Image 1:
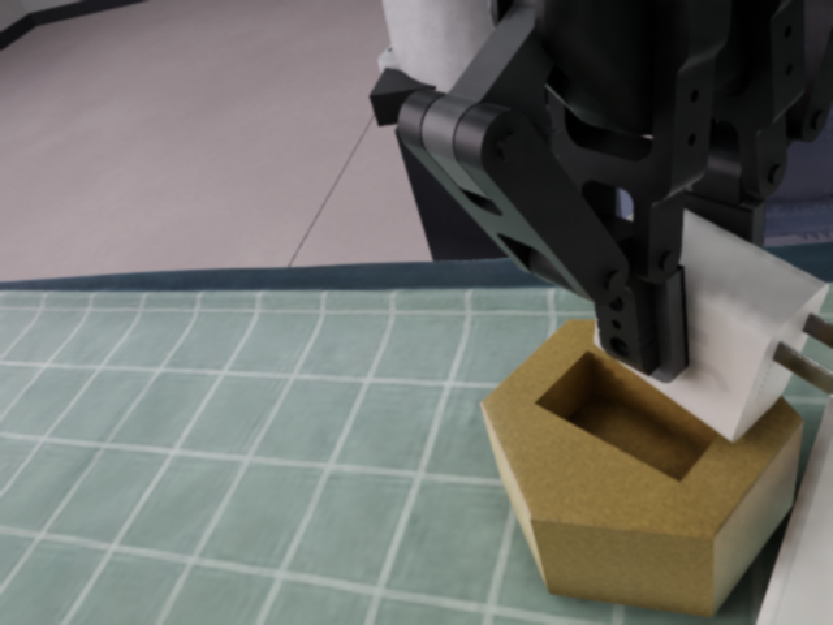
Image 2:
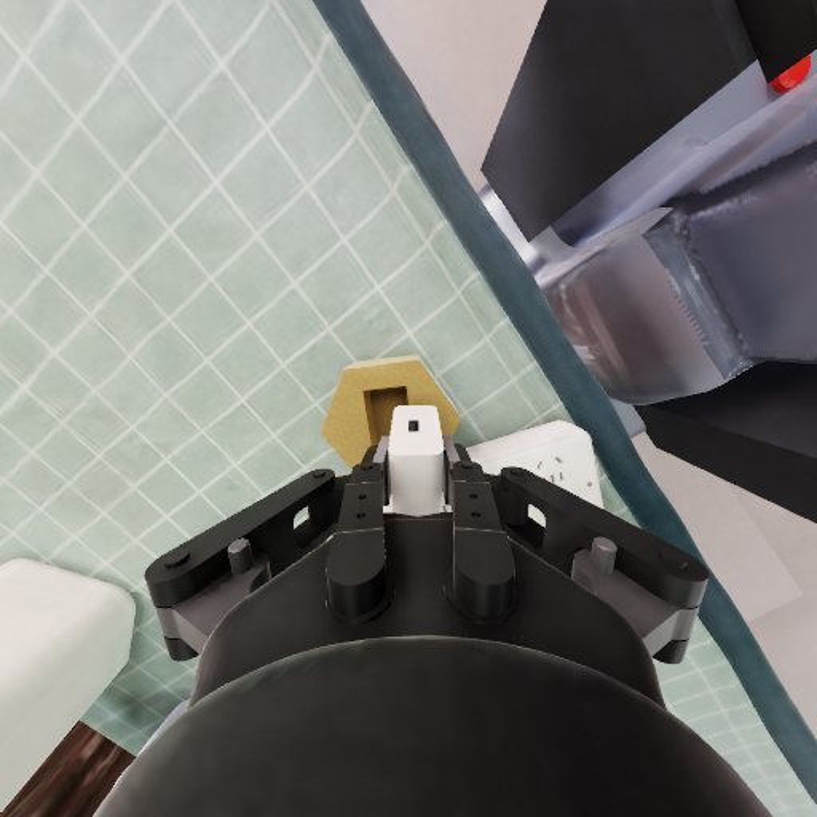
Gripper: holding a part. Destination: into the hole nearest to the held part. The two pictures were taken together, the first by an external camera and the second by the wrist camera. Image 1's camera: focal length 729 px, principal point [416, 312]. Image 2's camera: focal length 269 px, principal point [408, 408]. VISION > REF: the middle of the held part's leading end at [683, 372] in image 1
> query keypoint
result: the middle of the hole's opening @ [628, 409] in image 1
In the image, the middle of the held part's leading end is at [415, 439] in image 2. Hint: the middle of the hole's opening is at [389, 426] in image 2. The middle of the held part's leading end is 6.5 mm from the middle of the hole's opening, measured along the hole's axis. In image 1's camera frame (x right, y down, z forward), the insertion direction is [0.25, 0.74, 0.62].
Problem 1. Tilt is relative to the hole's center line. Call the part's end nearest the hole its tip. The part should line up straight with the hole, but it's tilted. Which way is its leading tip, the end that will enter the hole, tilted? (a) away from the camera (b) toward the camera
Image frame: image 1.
a
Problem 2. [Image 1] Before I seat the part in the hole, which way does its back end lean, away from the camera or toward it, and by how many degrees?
Toward the camera, by 6.9 degrees.
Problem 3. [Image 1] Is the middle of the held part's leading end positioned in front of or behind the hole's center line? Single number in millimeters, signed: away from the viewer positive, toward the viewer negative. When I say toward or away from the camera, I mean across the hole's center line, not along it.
9
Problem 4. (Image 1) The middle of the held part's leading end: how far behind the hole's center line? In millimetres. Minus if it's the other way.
9
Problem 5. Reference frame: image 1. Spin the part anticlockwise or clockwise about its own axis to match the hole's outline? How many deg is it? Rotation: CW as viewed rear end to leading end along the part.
anticlockwise, 5.4°
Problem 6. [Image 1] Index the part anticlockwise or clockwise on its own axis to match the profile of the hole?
anticlockwise
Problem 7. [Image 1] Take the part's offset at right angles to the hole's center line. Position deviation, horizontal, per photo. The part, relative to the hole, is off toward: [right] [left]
Right
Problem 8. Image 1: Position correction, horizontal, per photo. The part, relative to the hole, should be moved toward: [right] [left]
Left
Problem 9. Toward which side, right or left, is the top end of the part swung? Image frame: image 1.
right
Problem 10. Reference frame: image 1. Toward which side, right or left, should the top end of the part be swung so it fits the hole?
left
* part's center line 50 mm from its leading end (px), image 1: [713, 254]
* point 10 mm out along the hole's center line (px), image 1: [626, 387]
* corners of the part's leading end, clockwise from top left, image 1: [596, 348], [641, 310], [778, 399], [732, 445]
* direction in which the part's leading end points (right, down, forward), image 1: [0.12, 0.66, 0.74]
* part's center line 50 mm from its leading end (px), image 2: [416, 496]
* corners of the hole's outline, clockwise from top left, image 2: [362, 390], [406, 385], [414, 459], [374, 463]
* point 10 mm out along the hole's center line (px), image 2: [388, 431]
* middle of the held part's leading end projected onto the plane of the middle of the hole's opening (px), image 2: [415, 435]
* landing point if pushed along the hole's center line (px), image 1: [683, 387]
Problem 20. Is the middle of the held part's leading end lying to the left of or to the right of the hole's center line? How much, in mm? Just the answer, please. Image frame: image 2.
right, 18 mm
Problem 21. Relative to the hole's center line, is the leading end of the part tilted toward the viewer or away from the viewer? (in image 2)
toward
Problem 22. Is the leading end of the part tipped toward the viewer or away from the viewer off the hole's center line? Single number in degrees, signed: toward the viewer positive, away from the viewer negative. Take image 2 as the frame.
10.8
